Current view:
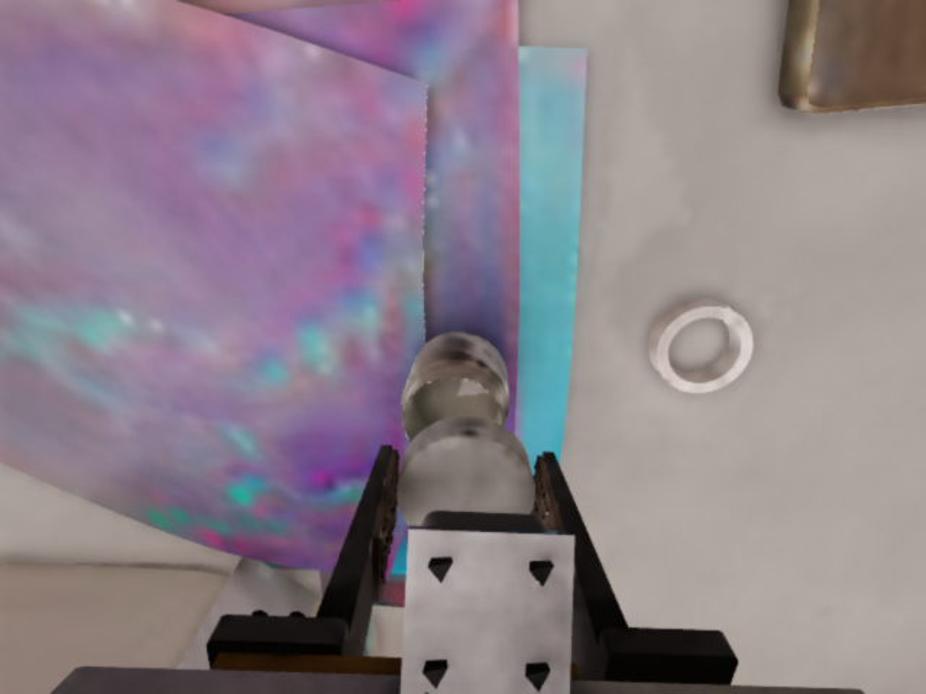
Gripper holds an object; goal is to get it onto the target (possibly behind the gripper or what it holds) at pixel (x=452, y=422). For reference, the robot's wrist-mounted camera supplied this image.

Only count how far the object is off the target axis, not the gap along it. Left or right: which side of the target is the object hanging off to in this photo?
right
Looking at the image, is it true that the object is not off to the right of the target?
No
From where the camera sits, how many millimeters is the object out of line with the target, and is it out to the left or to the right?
7 mm, to the right
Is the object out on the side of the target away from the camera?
Yes
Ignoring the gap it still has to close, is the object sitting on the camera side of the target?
No
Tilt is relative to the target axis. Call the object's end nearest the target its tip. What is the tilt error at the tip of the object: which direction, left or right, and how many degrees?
Left, 3°
